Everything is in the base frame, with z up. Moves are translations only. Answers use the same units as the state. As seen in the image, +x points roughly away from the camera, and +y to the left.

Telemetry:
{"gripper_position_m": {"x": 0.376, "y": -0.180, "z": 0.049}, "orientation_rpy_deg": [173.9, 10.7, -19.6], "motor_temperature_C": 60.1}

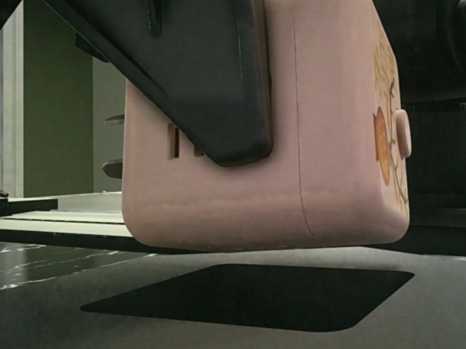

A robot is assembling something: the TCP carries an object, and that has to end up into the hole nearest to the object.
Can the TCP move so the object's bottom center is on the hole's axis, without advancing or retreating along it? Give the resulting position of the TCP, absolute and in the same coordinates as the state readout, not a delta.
{"x": 0.366, "y": -0.176, "z": 0.049}
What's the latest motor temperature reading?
60.1 C
